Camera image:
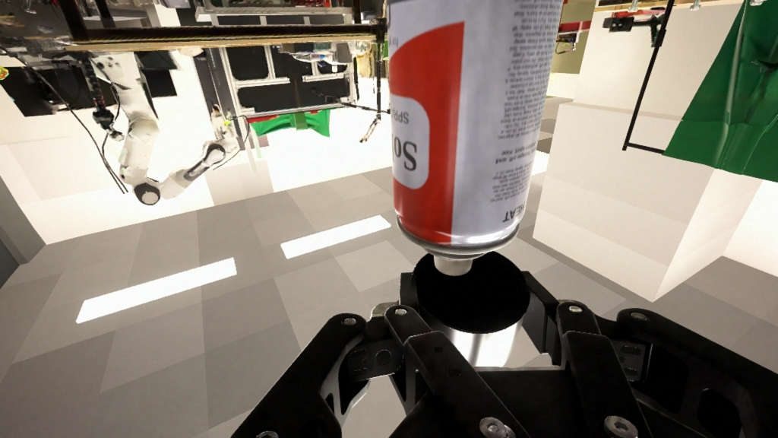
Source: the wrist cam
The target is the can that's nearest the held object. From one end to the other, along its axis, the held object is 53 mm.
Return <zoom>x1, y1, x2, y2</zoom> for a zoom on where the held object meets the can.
<zoom>390, 200, 570, 380</zoom>
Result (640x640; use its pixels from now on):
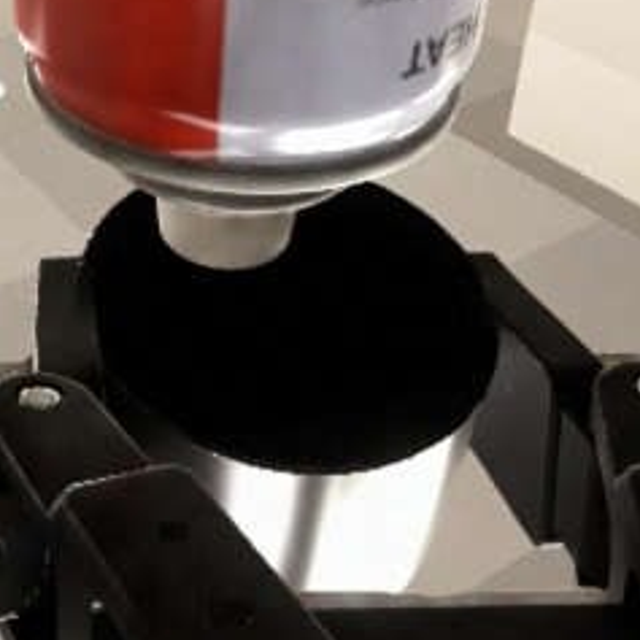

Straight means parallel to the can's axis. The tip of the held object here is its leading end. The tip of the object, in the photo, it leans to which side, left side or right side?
right

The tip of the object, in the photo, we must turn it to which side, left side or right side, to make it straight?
left

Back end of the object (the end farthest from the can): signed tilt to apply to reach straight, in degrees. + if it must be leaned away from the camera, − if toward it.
-8°

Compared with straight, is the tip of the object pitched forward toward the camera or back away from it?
The tip is pitched forward toward the camera.

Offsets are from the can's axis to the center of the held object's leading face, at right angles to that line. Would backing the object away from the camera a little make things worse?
No

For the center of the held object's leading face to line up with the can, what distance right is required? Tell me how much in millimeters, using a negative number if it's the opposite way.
-7.8

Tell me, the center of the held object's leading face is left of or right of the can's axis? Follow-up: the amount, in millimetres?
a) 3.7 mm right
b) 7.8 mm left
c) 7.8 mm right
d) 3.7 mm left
c

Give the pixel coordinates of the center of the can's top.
[224, 232]

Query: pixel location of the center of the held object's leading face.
[281, 291]

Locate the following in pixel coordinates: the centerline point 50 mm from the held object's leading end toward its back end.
[247, 510]

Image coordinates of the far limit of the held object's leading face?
[289, 157]

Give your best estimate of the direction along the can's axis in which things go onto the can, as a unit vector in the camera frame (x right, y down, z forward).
[-0.04, -0.88, -0.48]

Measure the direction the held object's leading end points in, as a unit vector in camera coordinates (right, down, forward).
[-0.04, -0.80, -0.60]

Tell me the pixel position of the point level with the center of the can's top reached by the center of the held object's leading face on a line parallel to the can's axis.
[285, 252]

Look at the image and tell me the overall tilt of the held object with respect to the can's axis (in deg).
8 degrees

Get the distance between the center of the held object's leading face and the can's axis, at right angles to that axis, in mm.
8.3 mm
